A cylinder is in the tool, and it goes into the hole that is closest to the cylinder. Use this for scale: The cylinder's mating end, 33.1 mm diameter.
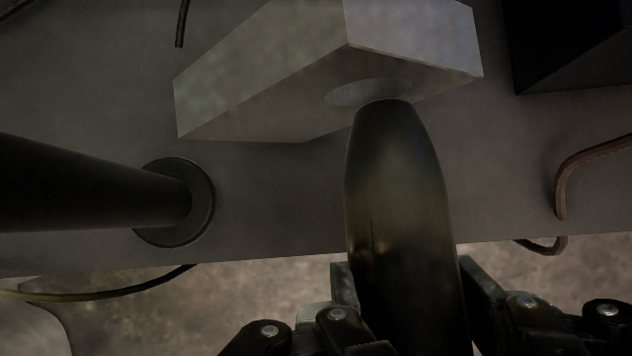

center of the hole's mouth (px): (367, 92)
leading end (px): (384, 112)
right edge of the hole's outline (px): (412, 84)
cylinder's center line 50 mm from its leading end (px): (398, 232)
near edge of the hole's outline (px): (365, 79)
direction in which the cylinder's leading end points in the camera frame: [-0.05, -0.94, 0.34]
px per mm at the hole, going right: 2.6
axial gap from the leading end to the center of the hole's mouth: 6 mm
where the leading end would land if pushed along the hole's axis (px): (381, 96)
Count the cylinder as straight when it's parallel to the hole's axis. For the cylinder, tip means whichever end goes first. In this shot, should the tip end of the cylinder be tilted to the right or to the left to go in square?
It should be tilted to the left.
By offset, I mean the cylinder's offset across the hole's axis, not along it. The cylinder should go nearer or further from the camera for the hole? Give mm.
Nearer, 10 mm.
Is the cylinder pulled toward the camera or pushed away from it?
pushed
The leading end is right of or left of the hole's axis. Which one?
right
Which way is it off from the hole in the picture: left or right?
Right
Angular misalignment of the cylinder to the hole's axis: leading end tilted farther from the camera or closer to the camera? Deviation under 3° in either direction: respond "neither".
farther
